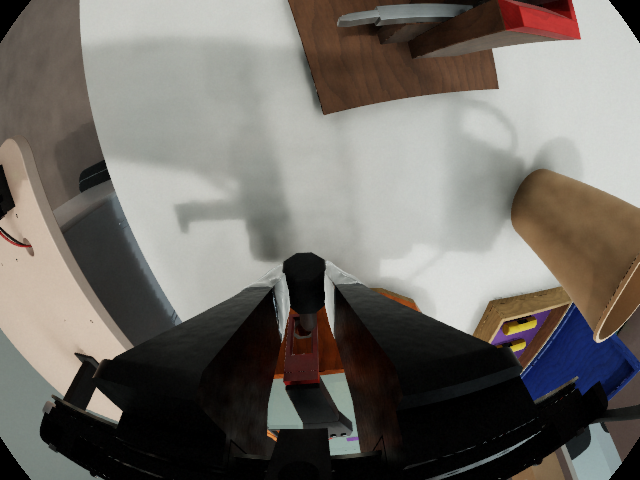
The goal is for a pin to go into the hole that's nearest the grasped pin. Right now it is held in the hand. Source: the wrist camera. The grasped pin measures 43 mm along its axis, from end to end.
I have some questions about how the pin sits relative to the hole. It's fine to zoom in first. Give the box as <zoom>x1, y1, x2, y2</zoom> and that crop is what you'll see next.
<zoom>260, 270, 370, 380</zoom>
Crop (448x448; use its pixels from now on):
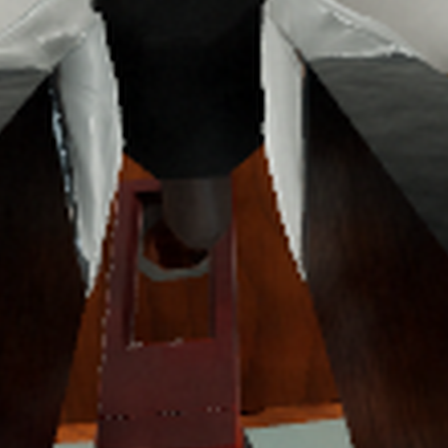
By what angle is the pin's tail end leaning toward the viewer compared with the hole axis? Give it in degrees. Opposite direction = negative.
9
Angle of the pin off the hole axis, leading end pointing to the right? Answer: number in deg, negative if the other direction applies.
-7
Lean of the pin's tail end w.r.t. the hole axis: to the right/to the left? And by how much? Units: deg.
right, 7°
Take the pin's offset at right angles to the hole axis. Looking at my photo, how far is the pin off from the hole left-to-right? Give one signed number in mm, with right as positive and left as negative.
+4.7 mm
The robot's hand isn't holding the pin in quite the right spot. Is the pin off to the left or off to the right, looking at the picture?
It's off to the right.
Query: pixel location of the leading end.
[200, 234]
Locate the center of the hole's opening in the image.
[171, 262]
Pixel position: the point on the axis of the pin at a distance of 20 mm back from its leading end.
[191, 131]
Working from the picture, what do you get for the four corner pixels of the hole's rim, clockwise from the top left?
[137, 197], [211, 187], [210, 335], [126, 343]
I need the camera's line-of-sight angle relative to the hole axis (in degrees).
42°
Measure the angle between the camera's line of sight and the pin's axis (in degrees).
35°
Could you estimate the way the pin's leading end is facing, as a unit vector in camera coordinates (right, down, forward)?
[0.02, 0.81, 0.59]
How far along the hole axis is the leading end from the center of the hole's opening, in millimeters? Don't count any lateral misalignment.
4.0 mm
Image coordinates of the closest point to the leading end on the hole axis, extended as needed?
[163, 242]
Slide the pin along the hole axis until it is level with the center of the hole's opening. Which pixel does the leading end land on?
[207, 253]
